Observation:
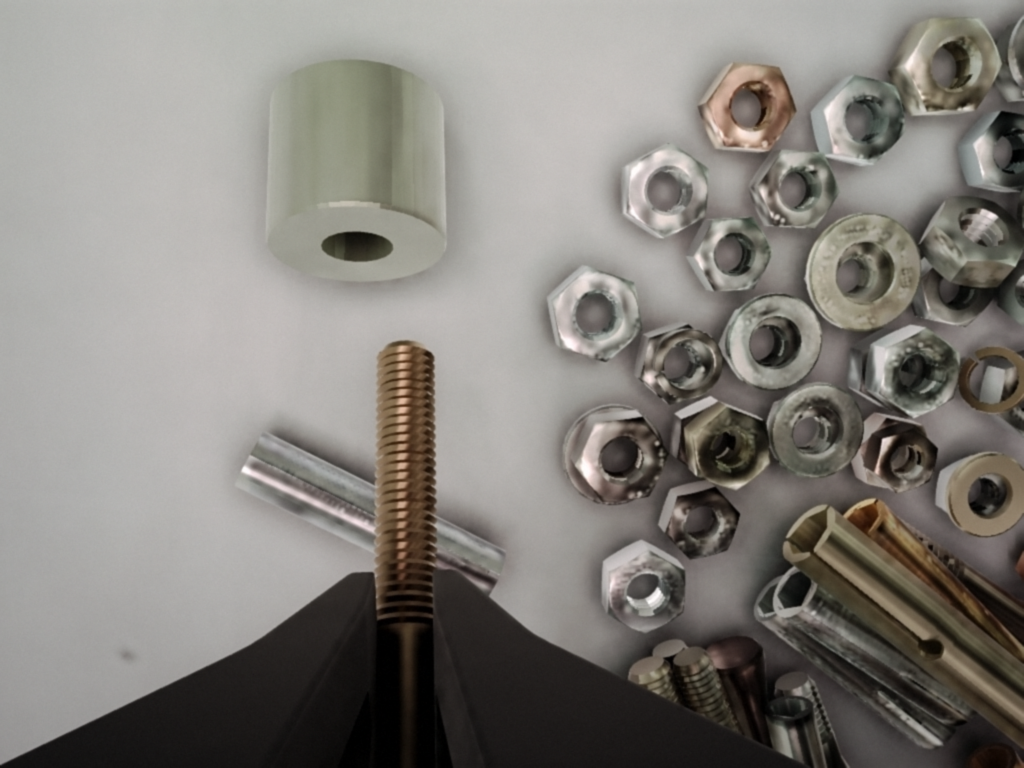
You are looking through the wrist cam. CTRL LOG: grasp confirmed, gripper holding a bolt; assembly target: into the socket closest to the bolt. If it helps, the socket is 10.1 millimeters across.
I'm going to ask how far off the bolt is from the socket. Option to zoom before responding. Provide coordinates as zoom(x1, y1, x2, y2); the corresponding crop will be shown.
zoom(80, 130, 620, 670)
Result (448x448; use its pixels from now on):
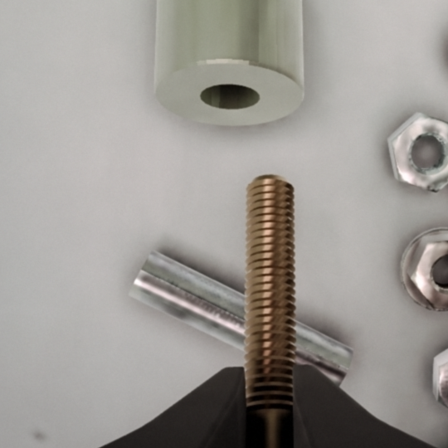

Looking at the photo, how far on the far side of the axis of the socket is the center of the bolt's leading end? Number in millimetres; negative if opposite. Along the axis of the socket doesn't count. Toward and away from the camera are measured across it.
-3.3

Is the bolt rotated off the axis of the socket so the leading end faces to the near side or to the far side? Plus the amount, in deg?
9° to the far side

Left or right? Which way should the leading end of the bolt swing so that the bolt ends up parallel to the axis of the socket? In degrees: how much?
1° left
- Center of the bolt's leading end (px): (270, 183)
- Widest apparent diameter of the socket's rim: 60 px
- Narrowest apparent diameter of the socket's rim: 25 px
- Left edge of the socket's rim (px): (199, 96)
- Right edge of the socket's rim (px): (260, 97)
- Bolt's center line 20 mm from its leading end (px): (270, 300)
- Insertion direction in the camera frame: [-0.04, -0.96, 0.29]
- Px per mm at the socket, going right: 5.9
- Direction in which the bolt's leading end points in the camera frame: [-0.05, -0.90, 0.43]
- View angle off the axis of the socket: 65°
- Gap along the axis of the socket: 16.7 mm
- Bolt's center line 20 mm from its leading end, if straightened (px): (271, 306)
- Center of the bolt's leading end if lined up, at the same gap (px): (229, 189)
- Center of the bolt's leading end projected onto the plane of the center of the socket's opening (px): (269, 89)
